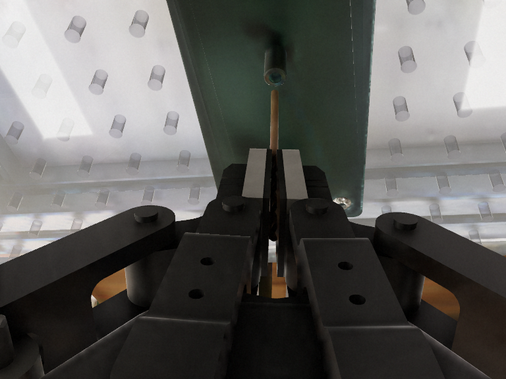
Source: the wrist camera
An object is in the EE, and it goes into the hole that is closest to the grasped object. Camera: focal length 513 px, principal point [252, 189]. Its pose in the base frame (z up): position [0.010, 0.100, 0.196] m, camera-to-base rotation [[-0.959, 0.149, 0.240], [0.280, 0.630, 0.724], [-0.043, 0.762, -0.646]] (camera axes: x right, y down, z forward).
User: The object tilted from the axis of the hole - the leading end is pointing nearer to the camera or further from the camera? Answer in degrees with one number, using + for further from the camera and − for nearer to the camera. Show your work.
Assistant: If it were straight, the object would be seen about 39° from end-on
It's seen about 40° from end-on
Its back end leans 40 - 39 = 1° further from the camera, so its leading end points nearer to the camera
Answer: -1

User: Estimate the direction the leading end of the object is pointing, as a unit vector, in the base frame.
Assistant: [0.00, -0.01, -1.00]

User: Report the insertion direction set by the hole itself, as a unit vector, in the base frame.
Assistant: [0.00, 0.00, -1.00]

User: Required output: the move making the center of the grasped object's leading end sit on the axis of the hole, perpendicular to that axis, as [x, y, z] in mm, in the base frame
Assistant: [0.4, 1.6, 0.0]

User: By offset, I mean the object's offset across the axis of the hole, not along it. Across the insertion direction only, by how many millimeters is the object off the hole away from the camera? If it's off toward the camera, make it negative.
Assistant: -1.6 mm

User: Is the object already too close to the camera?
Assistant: Yes

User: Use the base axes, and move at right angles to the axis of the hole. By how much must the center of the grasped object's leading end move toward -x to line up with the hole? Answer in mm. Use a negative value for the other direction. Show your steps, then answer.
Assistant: Move to the right ≈ 0.0 mm, along [-0.96, 0.27, 0.00]
Move further from the camera ≈ 1.6 mm, along [0.27, 0.96, 0.00]
x: 0.0 × -0.96 + 1.6 × 0.27 = 0.4 mm
Answer: -0.4
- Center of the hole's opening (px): [275, 78]
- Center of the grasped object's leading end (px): [274, 92]
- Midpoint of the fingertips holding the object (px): [273, 188]
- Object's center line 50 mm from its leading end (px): [273, 210]
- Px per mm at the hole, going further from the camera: 2.3
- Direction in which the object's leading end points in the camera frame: [0.04, -0.77, 0.64]
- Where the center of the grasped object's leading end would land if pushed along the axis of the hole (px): [275, 74]
